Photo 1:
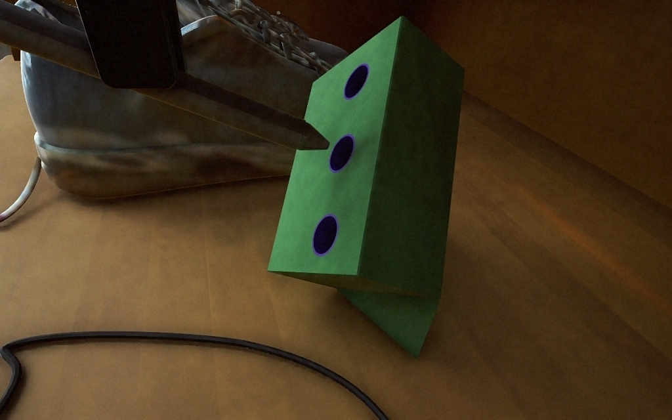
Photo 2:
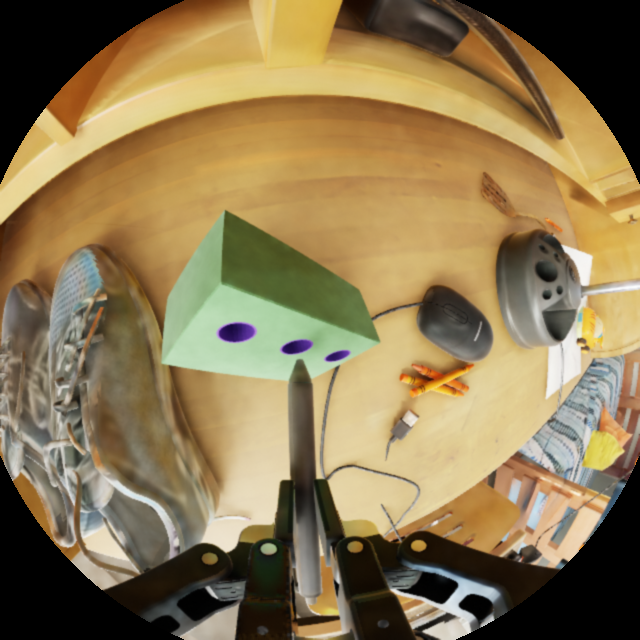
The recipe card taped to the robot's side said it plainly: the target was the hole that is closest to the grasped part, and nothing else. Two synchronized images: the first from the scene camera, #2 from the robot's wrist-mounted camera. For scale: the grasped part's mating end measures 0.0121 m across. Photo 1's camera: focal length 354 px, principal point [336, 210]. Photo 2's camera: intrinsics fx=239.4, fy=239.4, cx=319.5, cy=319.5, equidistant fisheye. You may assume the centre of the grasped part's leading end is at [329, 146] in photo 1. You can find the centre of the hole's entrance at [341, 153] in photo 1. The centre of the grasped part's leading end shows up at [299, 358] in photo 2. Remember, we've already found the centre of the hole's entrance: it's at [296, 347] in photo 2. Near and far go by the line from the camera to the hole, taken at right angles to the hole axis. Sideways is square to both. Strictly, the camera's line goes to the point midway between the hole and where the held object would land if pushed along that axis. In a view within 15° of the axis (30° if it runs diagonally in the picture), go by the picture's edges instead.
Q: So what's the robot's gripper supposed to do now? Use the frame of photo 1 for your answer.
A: Tilt the grasped part's back end 6 degrees toward the top of the picture and 13 degrees nearer to the camera, pivoting on its leading end. Then slide it straight in.
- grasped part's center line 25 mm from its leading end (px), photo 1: [268, 123]
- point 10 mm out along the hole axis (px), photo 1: [321, 143]
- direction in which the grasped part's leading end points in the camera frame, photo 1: [0.91, 0.29, 0.31]
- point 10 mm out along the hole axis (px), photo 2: [300, 365]
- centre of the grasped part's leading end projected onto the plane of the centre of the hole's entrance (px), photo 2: [297, 347]
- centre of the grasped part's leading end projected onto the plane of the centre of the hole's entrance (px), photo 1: [342, 152]
